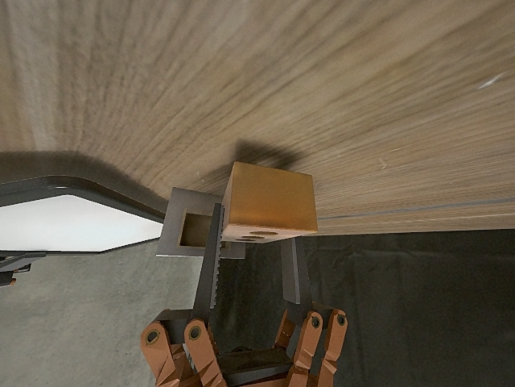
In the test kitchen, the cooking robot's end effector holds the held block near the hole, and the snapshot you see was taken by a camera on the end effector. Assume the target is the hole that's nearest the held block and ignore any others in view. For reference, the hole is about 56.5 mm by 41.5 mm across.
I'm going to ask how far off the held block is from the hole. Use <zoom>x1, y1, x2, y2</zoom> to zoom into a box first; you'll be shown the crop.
<zoom>120, 110, 340, 330</zoom>
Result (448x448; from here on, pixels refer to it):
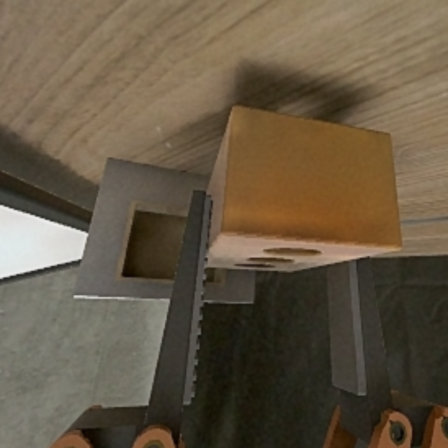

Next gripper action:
Swing the held block's rear end 8 degrees to the right, pivoting on its leading end. Shift the held block 32.5 mm to the left and 3.0 mm toward the bottom of the picture. Then slide it straight in.
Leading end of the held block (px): (248, 234)
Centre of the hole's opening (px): (179, 243)
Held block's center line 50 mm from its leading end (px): (271, 215)
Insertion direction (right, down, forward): [-0.41, 0.30, 0.86]
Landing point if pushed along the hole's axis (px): (231, 241)
